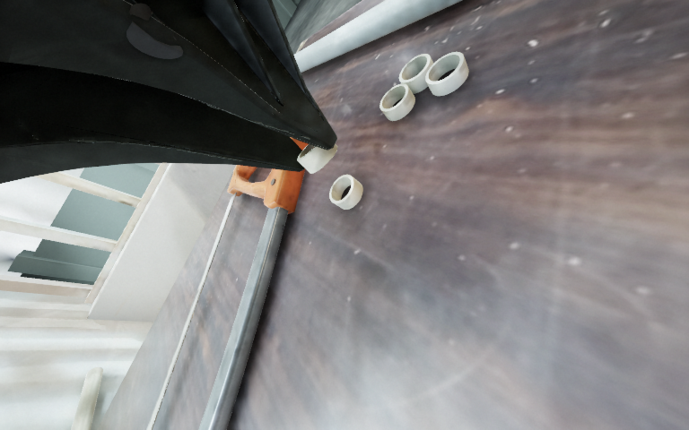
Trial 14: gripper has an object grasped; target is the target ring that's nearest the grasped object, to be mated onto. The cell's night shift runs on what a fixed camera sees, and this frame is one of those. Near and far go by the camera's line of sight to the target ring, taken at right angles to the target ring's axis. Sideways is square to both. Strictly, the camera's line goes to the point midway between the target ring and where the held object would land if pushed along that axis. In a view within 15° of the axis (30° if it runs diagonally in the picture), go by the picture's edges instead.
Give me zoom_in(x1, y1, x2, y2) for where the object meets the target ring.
zoom_in(300, 120, 400, 220)
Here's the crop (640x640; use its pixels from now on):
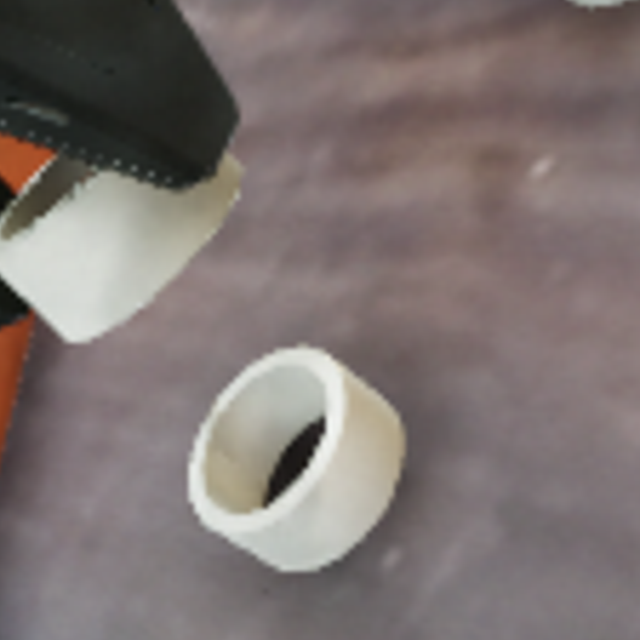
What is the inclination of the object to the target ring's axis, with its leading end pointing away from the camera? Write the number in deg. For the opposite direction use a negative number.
-15
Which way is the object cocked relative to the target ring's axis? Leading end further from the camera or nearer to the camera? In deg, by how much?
Nearer, 15 degrees
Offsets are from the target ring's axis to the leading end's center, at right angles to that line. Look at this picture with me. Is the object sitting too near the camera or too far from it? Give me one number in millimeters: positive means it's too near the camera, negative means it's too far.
+5 mm
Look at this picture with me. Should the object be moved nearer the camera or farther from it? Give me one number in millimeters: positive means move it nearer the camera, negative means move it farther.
-5 mm
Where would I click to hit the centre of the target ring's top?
[263, 438]
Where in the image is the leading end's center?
[153, 253]
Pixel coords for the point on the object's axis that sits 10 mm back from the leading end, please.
[72, 167]
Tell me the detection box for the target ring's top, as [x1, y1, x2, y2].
[187, 345, 344, 532]
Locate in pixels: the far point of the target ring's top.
[214, 401]
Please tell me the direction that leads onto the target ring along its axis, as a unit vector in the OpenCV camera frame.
[0.65, 0.37, 0.67]
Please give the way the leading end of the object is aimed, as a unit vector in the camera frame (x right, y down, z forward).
[0.64, 0.61, 0.46]
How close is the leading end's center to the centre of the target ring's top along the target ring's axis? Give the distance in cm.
2.5 cm
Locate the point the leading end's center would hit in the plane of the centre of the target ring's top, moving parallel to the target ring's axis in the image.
[333, 389]
